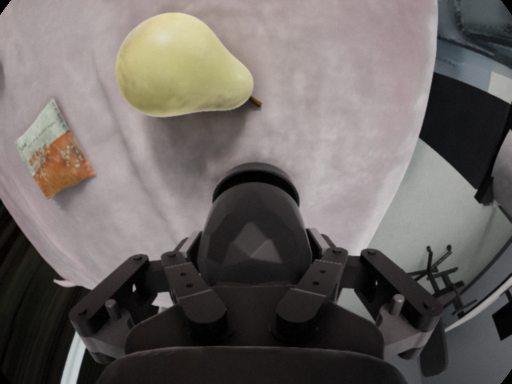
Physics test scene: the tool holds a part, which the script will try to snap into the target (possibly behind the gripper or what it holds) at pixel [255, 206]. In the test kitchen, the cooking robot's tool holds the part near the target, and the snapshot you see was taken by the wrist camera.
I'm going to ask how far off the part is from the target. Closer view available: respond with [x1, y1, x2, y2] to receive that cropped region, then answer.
[140, 100, 380, 340]
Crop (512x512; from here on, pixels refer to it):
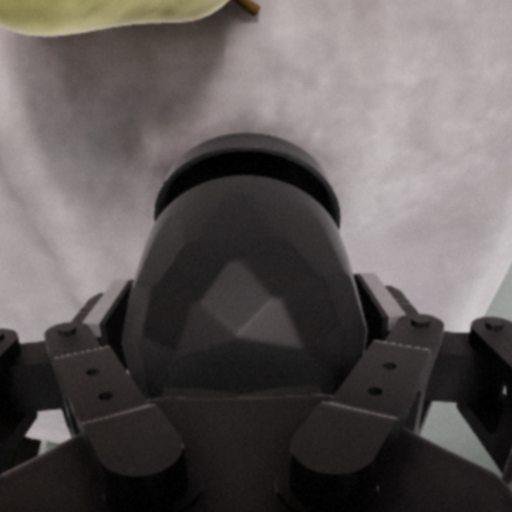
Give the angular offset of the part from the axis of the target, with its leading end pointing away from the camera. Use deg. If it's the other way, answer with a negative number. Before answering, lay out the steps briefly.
If it were straight, the part would be seen about 47° from end-on
It's seen about 32° from end-on
Its back end leans 47 - 32 = 15° towards the camera, so its leading end points away from the camera
Answer: 15
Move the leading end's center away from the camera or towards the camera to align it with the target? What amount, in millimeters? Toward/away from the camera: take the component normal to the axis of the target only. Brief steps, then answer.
Leading end at x=244, y=270, target at x=247, y=227
Gap along the axis ≈ 34.8 mm
Pushed straight in, it lands at x=246, y=211
Its miss has a component of 15.8 px towards the camera
Scale that way ≈ 1.75 px/mm
Offset = 15.8 / 1.75 = 9.0 mm
Answer: Away, 9.0 mm
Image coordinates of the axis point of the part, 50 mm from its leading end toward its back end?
x=244, y=363
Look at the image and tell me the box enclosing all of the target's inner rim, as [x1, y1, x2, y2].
[159, 152, 335, 285]
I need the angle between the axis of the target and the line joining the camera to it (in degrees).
42°
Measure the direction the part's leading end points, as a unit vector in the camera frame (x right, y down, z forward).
[0.00, -0.38, 0.92]
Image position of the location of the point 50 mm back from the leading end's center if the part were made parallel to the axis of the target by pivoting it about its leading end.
x=240, y=390
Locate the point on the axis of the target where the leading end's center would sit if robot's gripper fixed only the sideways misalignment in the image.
x=244, y=286
